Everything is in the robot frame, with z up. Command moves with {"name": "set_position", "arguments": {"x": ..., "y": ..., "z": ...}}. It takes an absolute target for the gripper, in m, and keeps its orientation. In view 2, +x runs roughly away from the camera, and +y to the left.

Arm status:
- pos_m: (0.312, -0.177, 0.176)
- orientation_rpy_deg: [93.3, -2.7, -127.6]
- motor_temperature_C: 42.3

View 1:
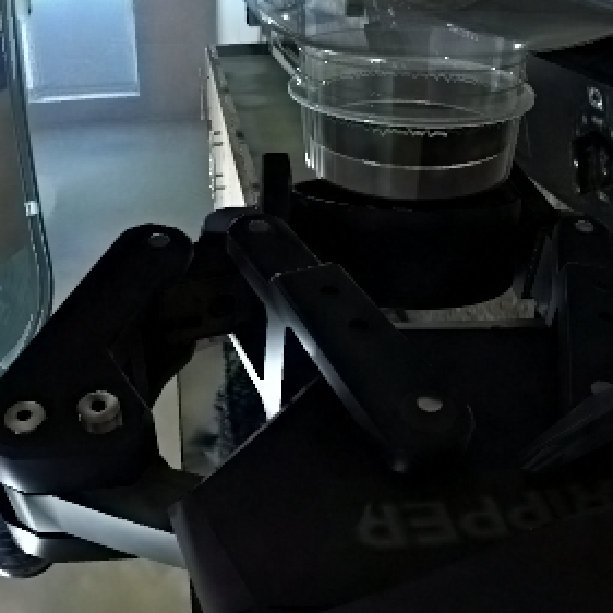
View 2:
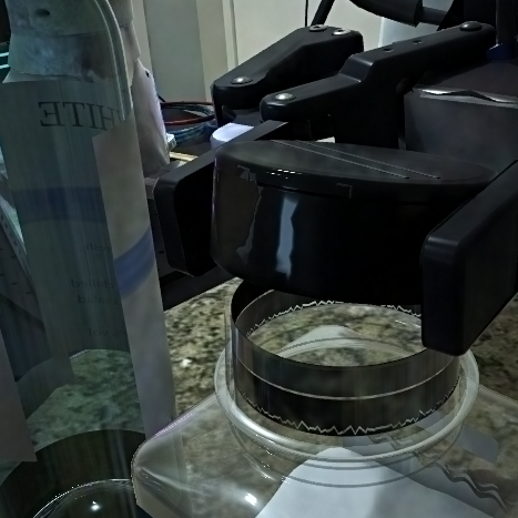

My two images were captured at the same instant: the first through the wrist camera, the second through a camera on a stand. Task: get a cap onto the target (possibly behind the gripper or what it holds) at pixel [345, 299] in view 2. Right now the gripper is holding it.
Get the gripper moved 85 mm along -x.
{"name": "set_position", "arguments": {"x": 0.227, "y": -0.177, "z": 0.176}}

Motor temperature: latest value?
42.3 C
